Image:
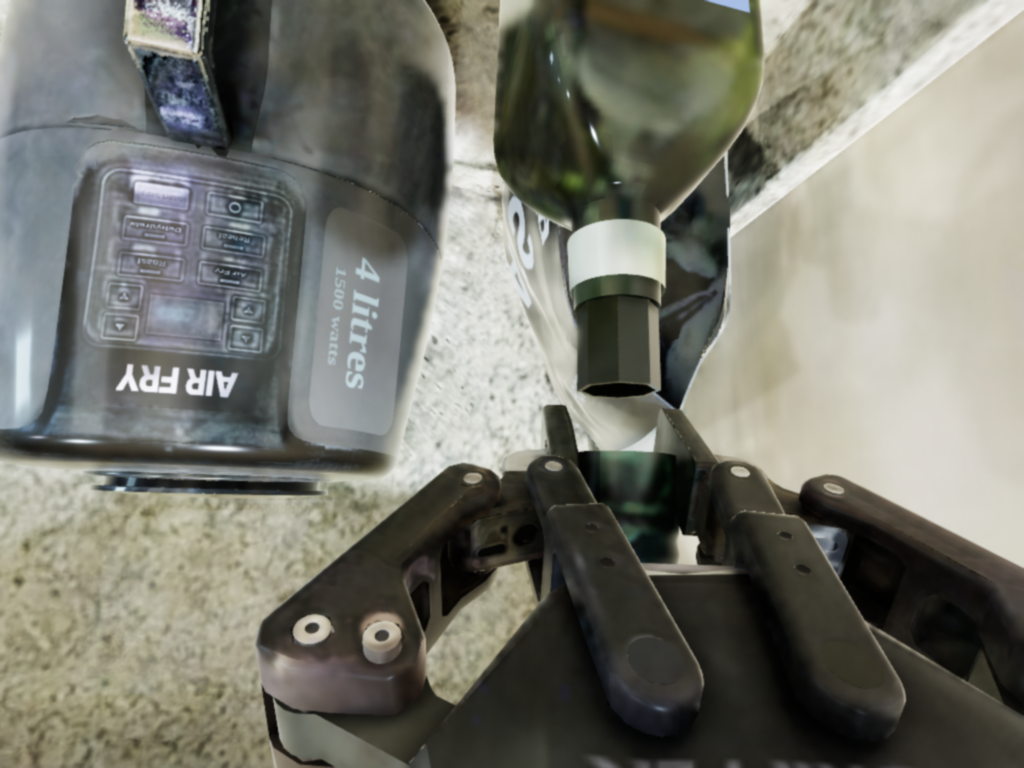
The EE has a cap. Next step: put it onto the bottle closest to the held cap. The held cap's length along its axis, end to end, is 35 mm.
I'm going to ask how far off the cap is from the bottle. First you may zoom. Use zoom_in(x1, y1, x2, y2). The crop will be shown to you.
zoom_in(520, 310, 750, 540)
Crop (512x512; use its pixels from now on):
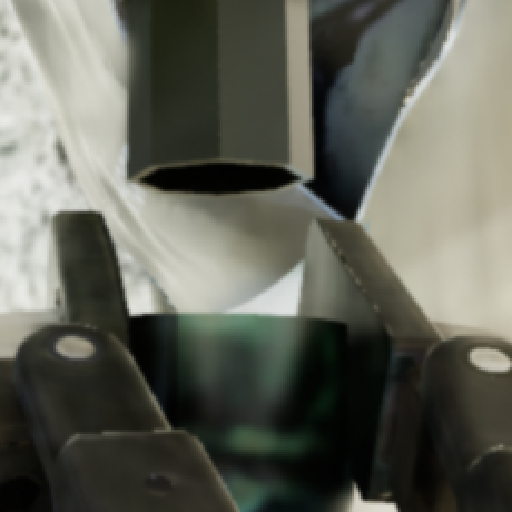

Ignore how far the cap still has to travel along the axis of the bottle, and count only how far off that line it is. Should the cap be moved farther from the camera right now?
Yes

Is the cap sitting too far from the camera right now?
No

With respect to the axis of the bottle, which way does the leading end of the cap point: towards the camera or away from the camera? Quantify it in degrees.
0 degrees

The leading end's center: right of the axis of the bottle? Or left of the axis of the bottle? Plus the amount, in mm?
0 mm
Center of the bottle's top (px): (218, 179)
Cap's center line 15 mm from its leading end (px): (223, 445)
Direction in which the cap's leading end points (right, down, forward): [0.03, -0.98, 0.21]
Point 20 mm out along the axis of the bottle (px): (221, 323)
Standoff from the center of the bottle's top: 21 mm
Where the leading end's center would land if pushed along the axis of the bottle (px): (219, 162)
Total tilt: 0 degrees
